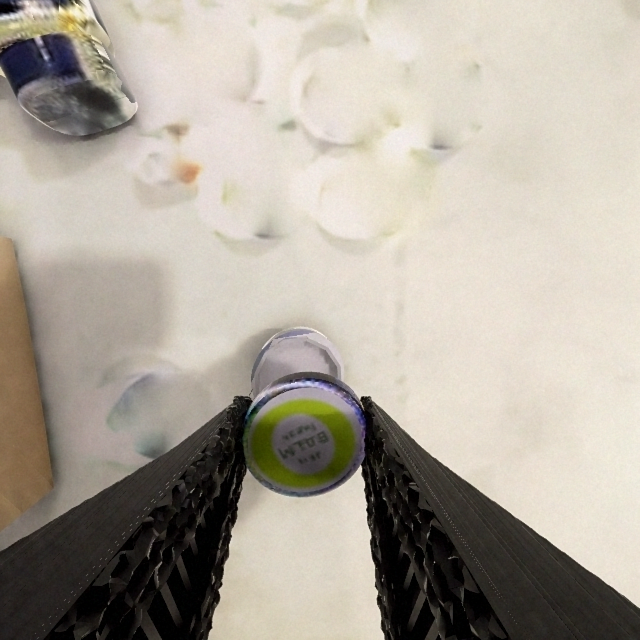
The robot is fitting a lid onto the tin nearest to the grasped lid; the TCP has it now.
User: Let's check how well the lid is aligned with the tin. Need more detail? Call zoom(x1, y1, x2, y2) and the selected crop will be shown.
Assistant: zoom(220, 270, 470, 520)
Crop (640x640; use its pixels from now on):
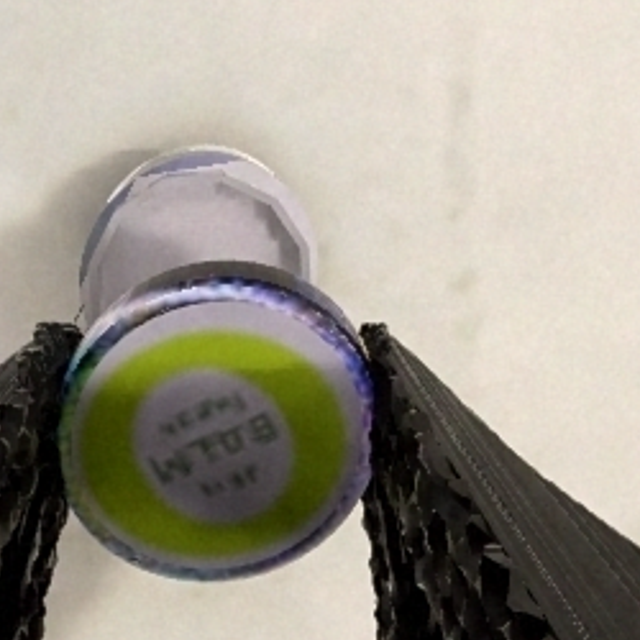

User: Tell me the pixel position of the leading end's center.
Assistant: (218, 409)

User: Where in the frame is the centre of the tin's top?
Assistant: (201, 284)

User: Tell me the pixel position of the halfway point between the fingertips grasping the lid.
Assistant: (221, 362)

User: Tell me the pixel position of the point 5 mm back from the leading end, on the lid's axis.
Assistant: (216, 432)

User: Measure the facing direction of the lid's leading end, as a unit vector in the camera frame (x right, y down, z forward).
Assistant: [-0.02, -0.17, 0.99]

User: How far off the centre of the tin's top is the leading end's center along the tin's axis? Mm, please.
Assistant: 18.6 mm

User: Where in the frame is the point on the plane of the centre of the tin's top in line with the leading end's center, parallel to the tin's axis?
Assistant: (210, 352)

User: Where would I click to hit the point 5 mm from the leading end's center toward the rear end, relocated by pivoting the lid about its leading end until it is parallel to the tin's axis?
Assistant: (220, 428)

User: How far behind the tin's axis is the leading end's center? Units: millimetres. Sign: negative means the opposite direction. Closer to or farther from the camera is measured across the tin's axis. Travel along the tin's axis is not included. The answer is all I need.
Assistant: +11.1

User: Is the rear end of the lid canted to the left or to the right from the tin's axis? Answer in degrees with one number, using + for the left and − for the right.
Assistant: +6

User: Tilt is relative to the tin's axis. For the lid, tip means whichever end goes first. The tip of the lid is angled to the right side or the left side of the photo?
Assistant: It is angled to the right side.

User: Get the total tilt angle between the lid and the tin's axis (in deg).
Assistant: 8
